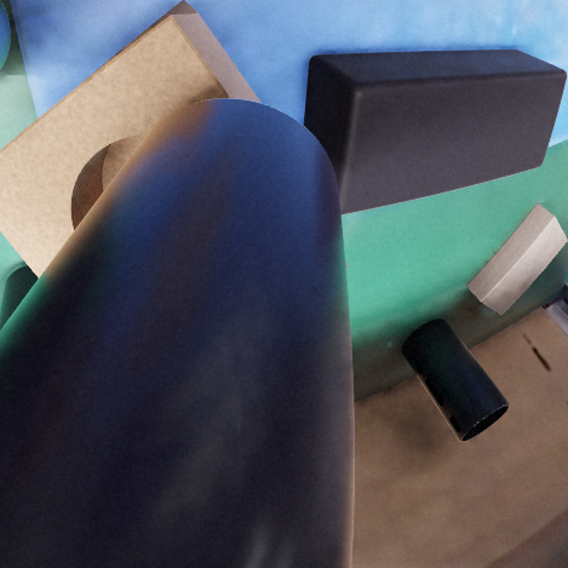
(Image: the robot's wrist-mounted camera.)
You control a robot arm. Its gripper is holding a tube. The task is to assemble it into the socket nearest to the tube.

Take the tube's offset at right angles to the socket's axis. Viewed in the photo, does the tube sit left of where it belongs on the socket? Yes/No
No

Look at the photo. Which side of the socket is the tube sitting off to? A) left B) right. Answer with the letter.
B

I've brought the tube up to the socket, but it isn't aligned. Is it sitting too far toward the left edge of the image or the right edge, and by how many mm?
The right edge, 15.8 mm

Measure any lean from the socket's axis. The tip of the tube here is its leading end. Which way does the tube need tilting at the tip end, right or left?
Left

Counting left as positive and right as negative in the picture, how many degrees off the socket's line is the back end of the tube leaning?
2.0°

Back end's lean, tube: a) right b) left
b

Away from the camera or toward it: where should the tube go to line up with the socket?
Away from it

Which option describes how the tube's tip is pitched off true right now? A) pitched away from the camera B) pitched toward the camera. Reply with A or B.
B

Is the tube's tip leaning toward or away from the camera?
It's leaning toward the camera.
